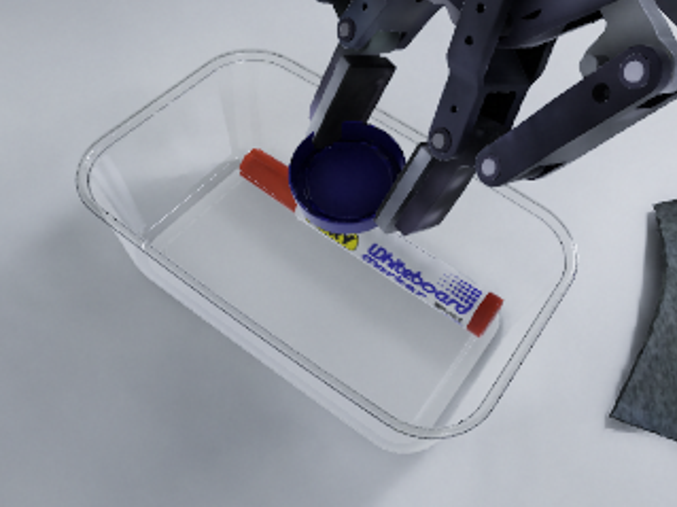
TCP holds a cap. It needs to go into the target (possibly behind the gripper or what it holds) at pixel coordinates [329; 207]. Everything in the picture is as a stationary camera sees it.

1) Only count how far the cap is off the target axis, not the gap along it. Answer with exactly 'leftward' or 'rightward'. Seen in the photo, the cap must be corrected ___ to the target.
leftward

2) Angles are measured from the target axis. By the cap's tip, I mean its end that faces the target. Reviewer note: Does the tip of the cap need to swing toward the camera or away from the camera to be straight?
The tip needs to swing 10° toward the camera.

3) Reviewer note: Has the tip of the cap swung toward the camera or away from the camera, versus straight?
The tip has swung 10° away from the camera.

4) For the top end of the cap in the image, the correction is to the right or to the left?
right

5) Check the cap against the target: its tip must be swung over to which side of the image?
Left
